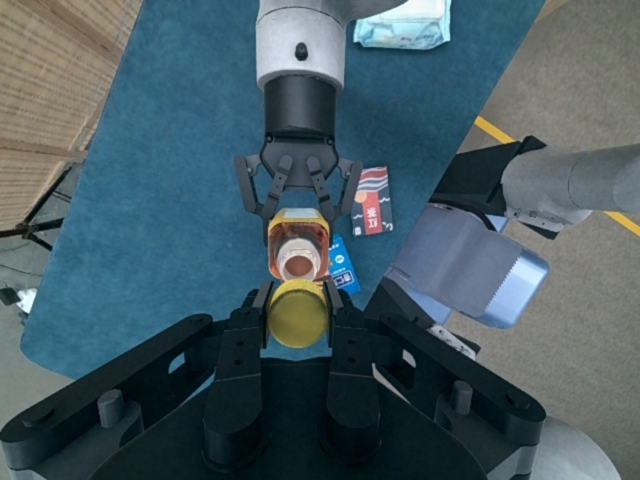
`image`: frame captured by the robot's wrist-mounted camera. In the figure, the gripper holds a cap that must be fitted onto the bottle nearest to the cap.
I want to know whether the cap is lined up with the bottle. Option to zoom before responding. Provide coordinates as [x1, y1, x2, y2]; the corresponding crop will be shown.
[250, 250, 370, 370]
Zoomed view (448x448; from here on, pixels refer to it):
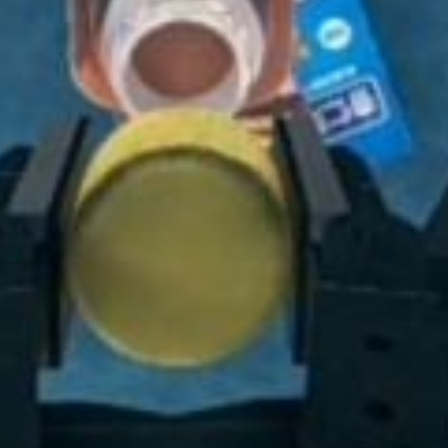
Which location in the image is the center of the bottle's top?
[182, 76]
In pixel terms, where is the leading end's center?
[181, 202]
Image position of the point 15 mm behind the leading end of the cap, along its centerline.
[180, 243]
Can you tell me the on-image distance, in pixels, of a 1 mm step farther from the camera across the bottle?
5.1
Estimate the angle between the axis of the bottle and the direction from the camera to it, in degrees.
18
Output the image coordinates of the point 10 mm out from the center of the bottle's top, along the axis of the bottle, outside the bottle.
[182, 94]
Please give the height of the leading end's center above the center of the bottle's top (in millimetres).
32
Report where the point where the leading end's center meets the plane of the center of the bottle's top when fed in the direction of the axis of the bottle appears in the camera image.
[182, 125]
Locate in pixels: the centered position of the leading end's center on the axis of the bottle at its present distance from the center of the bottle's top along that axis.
[181, 143]
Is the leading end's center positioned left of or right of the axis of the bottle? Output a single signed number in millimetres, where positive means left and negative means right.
0
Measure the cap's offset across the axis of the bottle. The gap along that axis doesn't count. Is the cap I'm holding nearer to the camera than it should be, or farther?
It's farther than it should be.
